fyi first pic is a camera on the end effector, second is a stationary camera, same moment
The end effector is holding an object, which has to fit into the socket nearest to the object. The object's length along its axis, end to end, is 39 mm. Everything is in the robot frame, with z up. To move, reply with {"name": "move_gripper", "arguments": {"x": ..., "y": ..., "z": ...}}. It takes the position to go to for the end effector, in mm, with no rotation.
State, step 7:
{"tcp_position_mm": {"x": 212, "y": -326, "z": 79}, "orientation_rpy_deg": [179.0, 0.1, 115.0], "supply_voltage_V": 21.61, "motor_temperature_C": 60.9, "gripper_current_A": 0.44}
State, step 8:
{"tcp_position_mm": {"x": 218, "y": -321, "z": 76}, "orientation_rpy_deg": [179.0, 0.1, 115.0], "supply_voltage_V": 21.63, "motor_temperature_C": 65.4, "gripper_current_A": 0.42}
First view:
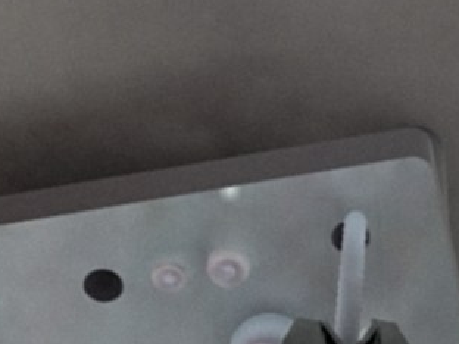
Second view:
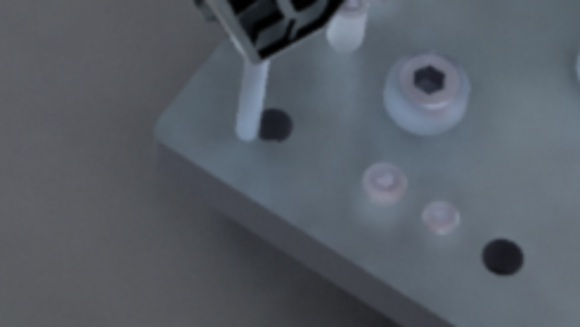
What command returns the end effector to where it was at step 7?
{"name": "move_gripper", "arguments": {"x": 212, "y": -326, "z": 79}}

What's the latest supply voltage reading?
21.63 V

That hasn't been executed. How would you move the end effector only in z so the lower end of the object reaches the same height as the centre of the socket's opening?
{"name": "move_gripper", "arguments": {"x": 218, "y": -321, "z": 74}}
